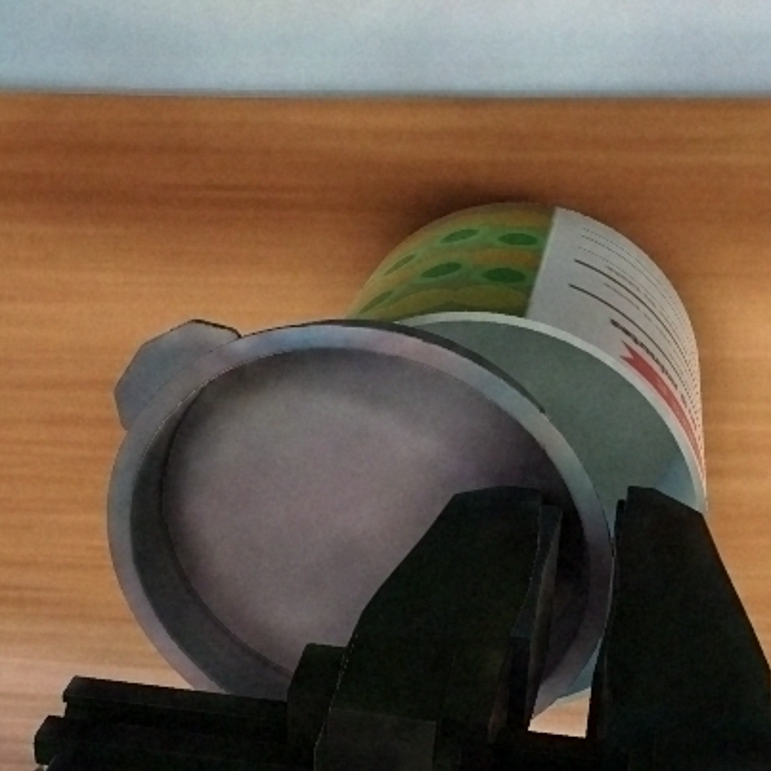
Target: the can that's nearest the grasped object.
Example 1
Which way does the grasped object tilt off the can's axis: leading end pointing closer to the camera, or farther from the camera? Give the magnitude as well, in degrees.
closer, 2.1 deg

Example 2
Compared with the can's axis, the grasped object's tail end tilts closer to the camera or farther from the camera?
farther

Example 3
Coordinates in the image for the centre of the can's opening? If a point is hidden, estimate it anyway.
(477, 525)

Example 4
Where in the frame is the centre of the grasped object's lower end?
(374, 518)

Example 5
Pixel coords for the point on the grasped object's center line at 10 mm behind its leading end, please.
(358, 559)

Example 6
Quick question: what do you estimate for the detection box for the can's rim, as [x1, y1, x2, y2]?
[265, 319, 699, 707]

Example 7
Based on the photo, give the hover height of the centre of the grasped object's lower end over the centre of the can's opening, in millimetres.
2.3 mm
